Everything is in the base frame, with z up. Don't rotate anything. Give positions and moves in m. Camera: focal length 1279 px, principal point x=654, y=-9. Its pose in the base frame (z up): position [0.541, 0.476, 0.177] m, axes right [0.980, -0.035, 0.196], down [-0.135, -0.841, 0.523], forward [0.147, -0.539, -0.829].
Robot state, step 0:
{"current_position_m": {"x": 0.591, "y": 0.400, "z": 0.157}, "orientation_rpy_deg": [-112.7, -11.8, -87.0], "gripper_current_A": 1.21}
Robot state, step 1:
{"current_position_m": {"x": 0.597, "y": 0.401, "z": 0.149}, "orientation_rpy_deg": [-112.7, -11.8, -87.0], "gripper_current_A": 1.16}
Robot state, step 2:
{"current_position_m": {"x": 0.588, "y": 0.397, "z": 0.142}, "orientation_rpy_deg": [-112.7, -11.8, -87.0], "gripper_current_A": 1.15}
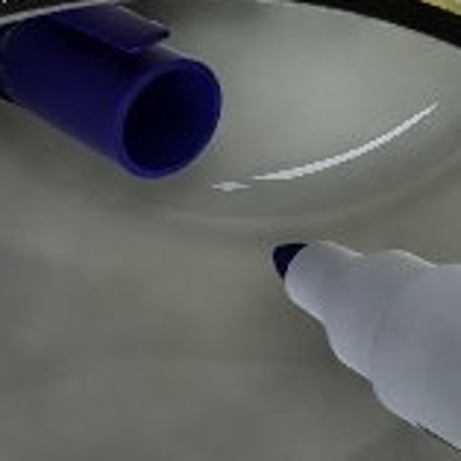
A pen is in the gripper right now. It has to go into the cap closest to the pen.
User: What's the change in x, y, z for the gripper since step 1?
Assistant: {"x": -0.009, "y": -0.004, "z": -0.007}
